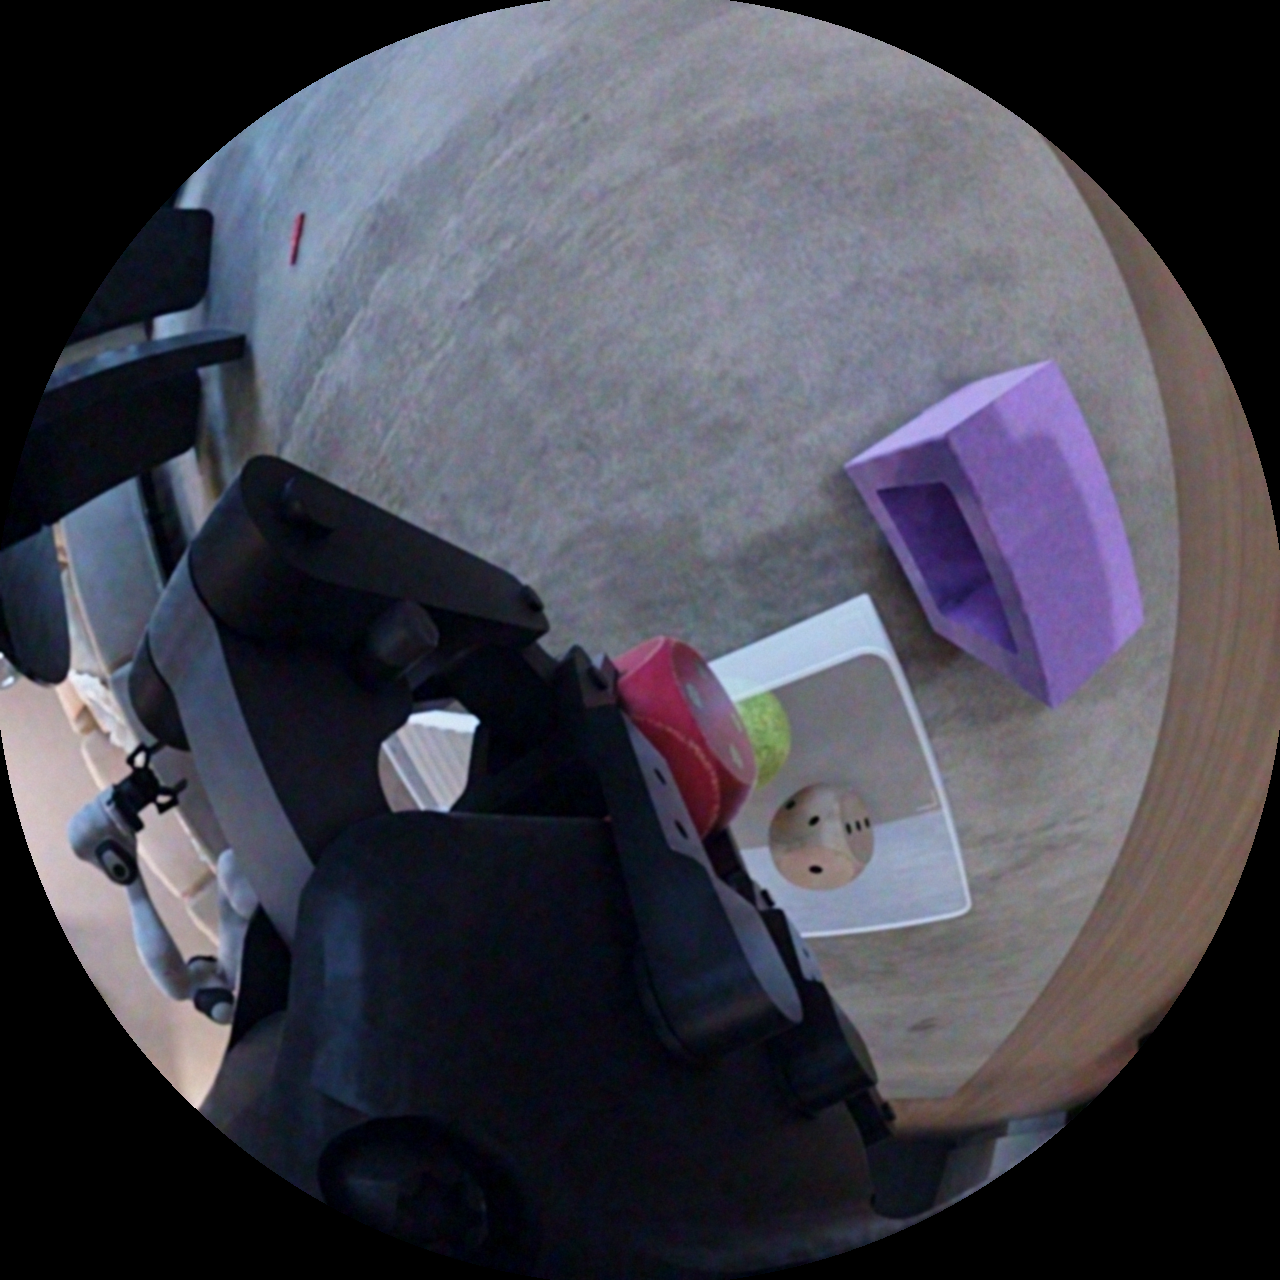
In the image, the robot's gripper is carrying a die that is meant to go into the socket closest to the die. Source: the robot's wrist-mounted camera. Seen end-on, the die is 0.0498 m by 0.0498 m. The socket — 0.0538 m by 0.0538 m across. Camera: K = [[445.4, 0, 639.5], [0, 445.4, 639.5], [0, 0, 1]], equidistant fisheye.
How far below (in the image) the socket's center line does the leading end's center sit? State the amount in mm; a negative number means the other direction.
-0.2
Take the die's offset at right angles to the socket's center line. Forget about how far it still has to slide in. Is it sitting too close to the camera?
Yes
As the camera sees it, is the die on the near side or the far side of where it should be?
the near side
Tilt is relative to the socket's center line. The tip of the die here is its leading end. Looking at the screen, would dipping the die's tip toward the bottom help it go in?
No
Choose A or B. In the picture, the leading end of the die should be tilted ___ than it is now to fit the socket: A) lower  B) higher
B
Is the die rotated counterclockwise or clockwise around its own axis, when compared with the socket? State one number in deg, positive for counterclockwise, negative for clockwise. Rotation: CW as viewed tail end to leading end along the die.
1
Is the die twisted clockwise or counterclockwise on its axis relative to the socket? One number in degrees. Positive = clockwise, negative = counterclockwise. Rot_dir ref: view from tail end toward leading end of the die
-1
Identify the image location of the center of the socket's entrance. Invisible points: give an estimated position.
x=944, y=562
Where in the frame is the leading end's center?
x=718, y=710
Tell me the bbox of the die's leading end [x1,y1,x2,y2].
[668, 635, 760, 789]
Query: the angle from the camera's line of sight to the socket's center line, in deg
69
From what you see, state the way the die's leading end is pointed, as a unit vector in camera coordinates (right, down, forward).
[0.80, -0.51, -0.32]
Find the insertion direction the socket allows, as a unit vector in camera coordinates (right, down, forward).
[0.79, -0.54, -0.29]
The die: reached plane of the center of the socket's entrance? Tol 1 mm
No
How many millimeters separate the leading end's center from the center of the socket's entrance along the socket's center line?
82.7 mm
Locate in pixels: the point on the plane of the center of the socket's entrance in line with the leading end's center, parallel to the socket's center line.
x=960, y=549
